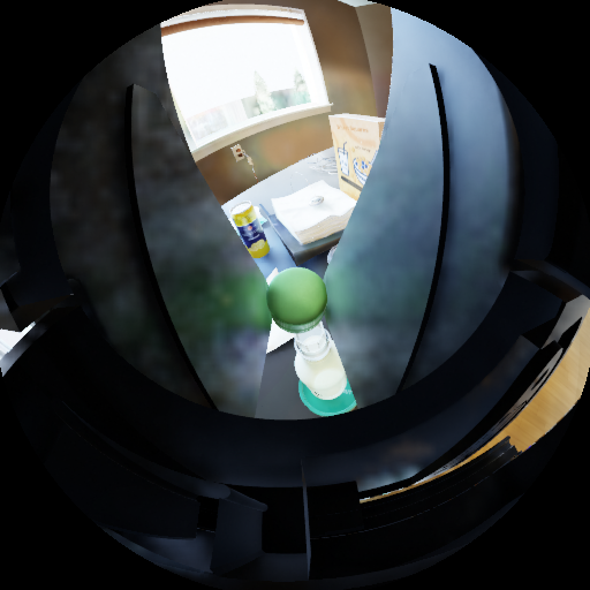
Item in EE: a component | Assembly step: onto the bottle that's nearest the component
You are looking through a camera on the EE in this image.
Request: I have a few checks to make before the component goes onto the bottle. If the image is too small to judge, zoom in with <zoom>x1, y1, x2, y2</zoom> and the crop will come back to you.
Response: <zoom>210, 270, 360, 420</zoom>
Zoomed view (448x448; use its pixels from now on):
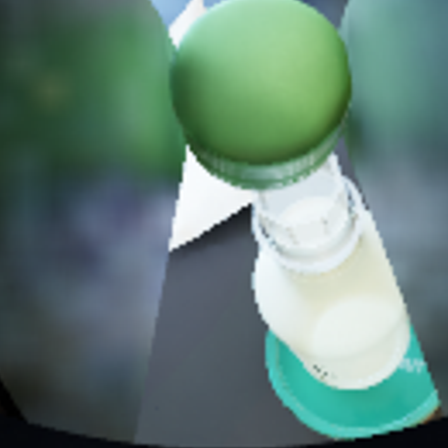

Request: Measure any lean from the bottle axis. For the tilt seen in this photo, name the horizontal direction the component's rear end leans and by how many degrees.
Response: Right, 6°

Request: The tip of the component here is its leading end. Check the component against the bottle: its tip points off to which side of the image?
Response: Left

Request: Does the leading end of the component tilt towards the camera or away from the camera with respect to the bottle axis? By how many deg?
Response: Away, 18°

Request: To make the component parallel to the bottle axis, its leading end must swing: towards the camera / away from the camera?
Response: Towards

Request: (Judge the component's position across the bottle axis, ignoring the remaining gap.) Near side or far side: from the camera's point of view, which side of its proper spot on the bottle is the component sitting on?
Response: Near side

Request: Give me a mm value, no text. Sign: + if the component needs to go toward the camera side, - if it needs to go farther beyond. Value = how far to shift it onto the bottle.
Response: -5.6
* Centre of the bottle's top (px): (295, 182)
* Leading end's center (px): (261, 111)
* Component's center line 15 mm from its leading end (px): (260, 77)
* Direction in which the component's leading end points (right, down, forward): [0.02, 0.36, 0.93]
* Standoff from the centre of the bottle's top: 36.6 mm
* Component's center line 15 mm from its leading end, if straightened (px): (238, 53)
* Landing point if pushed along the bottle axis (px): (299, 206)
